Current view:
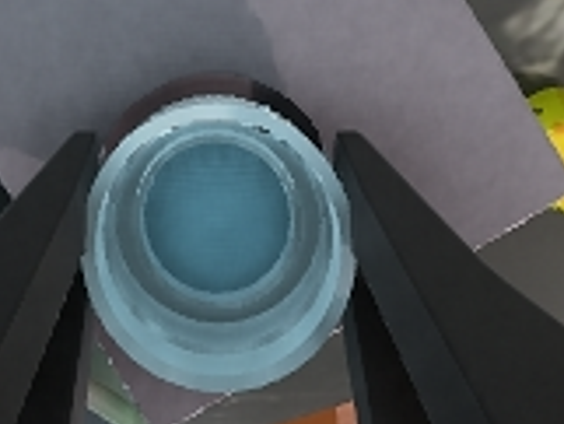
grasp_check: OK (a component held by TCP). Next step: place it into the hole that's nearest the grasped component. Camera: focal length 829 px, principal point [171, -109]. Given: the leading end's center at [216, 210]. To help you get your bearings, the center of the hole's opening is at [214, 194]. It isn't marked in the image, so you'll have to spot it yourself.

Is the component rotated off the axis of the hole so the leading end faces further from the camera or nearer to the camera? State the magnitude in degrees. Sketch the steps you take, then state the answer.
Leading end at [216, 210]
10 mm back along its center line: [217, 230]
If it were straight, that would be at [217, 242]
The difference has a component of 11.3 px nearer to the camera
At about 8.27 px/mm, that's 11.3 / 8.27 = 1.4 mm
Its tail end leans asin(1.4 / 10) = 8° that way, so its leading end points further from the camera
Answer: Further, 8°
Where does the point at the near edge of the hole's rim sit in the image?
[209, 73]
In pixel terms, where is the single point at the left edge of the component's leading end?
[104, 212]
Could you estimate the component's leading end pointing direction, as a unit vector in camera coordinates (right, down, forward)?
[0.05, 0.14, 0.99]
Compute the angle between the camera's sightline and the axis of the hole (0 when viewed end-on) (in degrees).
20°
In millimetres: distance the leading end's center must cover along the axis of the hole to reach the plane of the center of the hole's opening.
5.4 mm
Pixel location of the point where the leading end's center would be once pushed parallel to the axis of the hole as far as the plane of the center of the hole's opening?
[216, 195]
